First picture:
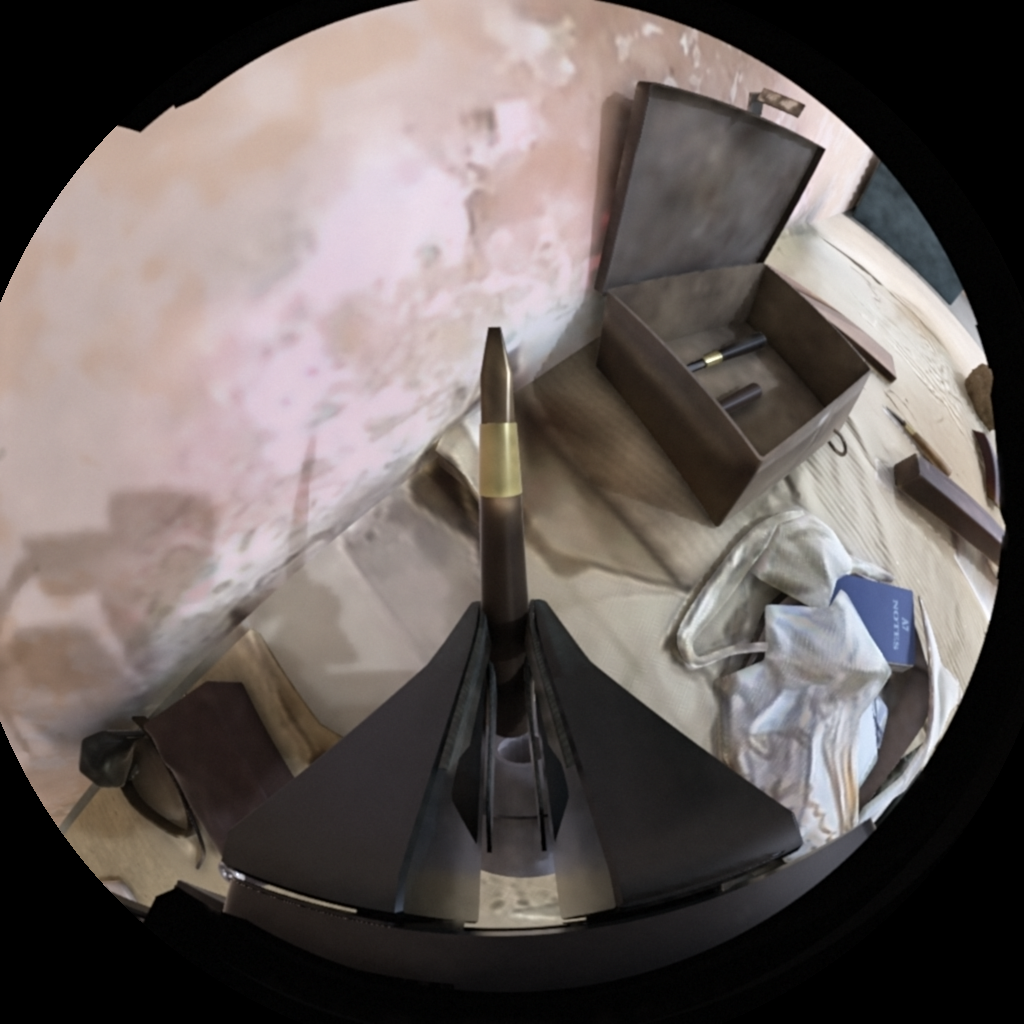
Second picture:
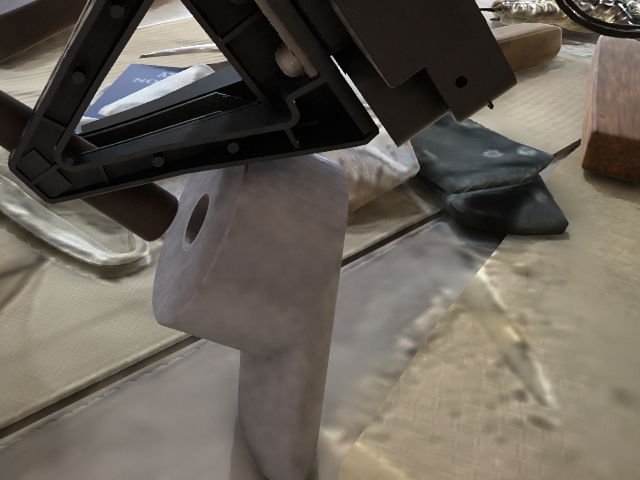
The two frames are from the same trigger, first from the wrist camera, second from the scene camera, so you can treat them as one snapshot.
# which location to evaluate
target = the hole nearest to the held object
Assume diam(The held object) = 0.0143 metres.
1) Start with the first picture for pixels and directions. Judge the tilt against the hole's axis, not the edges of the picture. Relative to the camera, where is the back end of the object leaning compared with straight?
Toward the camera
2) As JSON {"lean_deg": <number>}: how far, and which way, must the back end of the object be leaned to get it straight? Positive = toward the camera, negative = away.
{"lean_deg": -12}
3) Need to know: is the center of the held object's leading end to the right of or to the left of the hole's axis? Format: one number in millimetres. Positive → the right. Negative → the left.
-3.5
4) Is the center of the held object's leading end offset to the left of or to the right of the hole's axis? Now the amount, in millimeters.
Left, 3.5 mm
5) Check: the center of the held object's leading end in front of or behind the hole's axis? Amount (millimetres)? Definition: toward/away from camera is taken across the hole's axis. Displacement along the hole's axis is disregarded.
Behind, 2.2 mm
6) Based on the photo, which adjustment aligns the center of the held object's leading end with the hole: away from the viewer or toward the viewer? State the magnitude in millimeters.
Toward, 2.2 mm
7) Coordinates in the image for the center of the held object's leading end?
(510, 724)
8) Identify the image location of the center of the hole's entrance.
(523, 748)
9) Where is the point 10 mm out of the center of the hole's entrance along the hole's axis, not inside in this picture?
(522, 723)
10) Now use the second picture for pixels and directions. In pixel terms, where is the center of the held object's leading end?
(165, 221)
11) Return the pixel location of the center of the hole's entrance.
(196, 219)
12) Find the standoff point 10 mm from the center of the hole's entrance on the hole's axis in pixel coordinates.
(162, 206)
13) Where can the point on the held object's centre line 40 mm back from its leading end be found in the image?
(29, 135)
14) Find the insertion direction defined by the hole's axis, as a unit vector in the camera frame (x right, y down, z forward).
[0.85, 0.35, 0.41]
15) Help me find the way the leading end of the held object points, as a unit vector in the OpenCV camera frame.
[0.72, 0.51, 0.48]
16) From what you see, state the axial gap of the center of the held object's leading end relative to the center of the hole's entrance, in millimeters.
8.3 mm
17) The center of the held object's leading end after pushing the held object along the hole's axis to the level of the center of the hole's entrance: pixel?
(193, 232)
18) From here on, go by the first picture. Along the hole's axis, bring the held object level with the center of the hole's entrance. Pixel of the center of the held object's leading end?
(511, 744)
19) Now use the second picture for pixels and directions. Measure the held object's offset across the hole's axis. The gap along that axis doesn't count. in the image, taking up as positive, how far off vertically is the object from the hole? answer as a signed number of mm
-3.5 mm
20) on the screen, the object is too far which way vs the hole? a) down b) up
a
